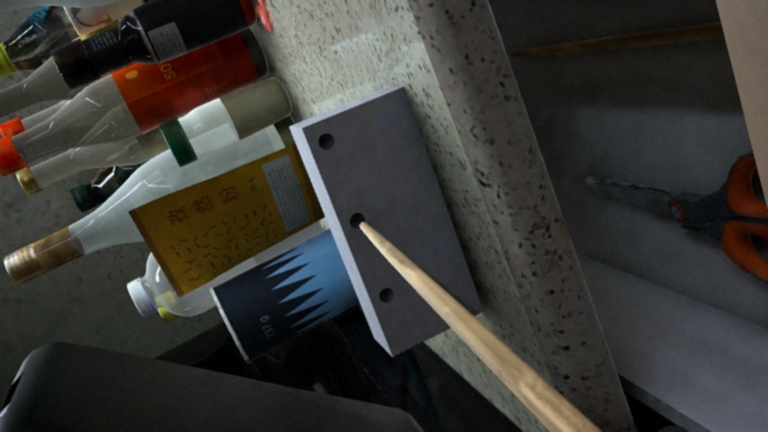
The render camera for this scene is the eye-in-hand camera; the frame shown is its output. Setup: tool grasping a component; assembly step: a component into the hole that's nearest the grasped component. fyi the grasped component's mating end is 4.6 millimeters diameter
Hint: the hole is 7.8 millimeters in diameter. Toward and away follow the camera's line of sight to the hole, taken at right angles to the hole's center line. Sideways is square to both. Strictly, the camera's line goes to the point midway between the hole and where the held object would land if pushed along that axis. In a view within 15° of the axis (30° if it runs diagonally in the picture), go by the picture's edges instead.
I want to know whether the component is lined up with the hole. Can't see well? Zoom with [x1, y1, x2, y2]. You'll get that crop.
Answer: [320, 180, 420, 280]
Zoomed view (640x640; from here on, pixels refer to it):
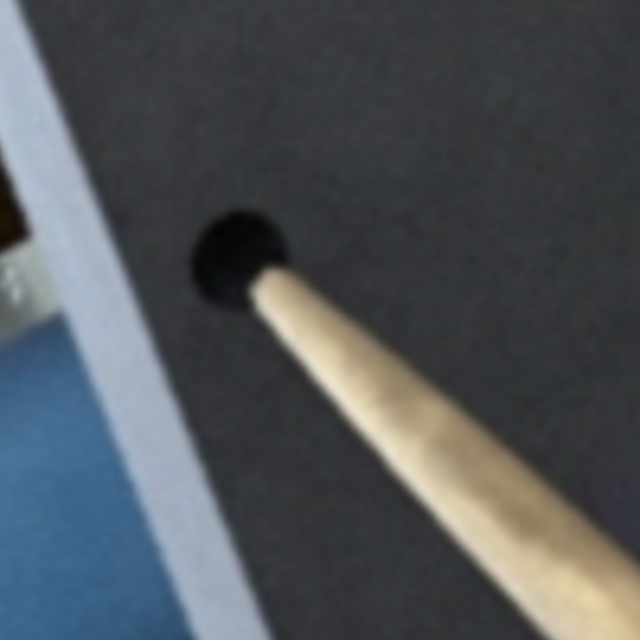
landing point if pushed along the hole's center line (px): (212, 255)

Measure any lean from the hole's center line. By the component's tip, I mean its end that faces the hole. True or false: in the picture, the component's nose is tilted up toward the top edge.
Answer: True

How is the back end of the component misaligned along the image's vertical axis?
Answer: Tilted down
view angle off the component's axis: 18°
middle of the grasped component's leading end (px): (270, 286)
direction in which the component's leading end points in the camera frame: [-0.25, -0.20, 0.95]
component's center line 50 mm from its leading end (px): (444, 454)
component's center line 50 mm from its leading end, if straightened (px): (493, 408)
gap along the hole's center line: 15.6 mm

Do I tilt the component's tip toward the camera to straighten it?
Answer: Yes.
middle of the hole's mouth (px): (240, 261)

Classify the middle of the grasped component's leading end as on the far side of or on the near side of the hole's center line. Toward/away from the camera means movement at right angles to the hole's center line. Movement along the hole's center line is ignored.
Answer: near side
